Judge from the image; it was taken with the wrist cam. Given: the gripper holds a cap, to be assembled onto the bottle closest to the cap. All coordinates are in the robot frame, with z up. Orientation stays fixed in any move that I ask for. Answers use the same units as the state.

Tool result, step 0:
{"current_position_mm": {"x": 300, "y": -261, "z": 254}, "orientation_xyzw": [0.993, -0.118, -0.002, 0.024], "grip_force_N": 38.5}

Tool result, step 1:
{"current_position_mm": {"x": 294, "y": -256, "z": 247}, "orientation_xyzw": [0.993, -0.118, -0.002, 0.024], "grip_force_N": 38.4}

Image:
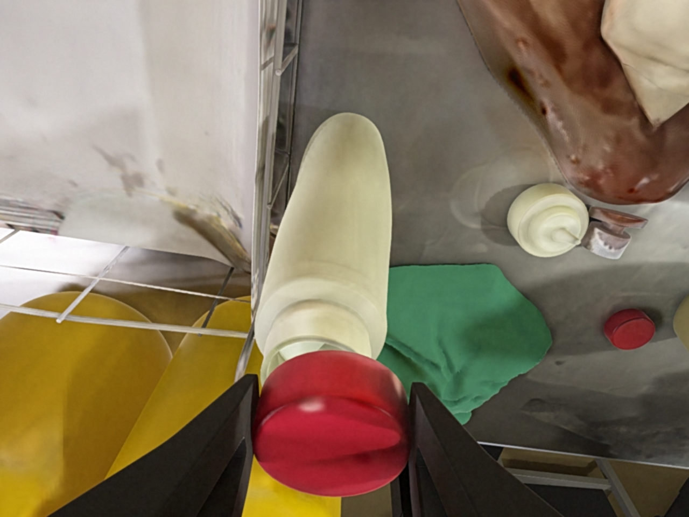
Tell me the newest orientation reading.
[0.993, -0.118, -0.002, 0.024]
